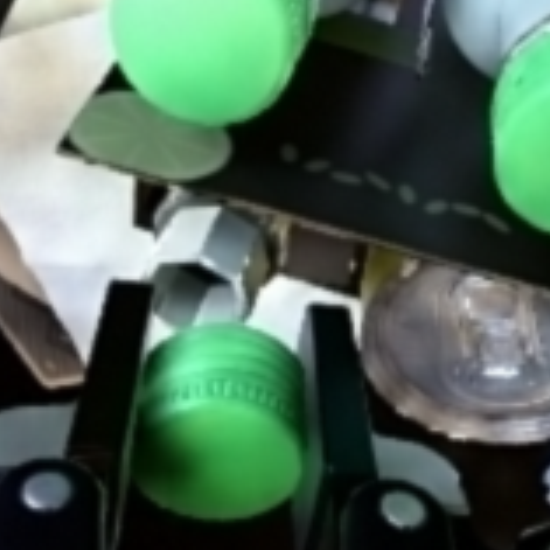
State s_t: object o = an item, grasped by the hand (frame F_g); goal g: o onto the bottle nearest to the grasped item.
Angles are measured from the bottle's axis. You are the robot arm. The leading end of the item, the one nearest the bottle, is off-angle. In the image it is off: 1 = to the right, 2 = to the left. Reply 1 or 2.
2
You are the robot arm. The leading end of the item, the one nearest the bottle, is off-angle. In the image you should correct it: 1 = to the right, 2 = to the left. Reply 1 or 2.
1
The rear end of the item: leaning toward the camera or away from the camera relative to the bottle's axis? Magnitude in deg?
toward, 6.6 degrees
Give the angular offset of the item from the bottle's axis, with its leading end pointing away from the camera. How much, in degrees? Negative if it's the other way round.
6.6
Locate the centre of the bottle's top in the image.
[193, 299]
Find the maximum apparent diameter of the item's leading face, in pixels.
166 px
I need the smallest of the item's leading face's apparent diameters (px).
119 px
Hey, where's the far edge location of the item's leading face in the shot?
[201, 434]
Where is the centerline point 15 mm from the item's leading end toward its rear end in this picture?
[219, 456]
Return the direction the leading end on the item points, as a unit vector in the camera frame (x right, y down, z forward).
[-0.03, -0.60, 0.80]
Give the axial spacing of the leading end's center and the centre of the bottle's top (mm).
16.7 mm
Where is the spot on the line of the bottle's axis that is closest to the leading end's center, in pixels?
[161, 368]
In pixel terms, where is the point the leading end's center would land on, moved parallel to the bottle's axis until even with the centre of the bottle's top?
[248, 308]
